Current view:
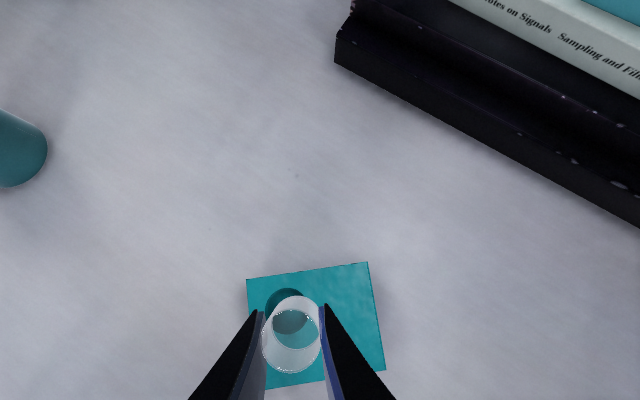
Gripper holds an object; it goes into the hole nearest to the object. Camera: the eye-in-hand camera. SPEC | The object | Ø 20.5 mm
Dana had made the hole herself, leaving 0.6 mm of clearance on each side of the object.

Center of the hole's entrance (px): [286, 310]
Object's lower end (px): [296, 322]
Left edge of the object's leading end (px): [270, 322]
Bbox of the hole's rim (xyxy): [264, 287, 309, 334]
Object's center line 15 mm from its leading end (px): [293, 332]
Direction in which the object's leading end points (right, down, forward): [0.00, 0.17, 0.99]

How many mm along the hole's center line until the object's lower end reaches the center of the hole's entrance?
Can't tell exactly when looking along the axis: probably 23 to 41 mm. A side view would settle it.
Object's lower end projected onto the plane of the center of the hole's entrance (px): [300, 311]
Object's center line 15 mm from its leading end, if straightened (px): [294, 330]

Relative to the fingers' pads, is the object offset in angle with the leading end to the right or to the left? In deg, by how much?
0°

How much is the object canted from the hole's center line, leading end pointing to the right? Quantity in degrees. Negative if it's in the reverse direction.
1
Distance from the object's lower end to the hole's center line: 6.8 mm
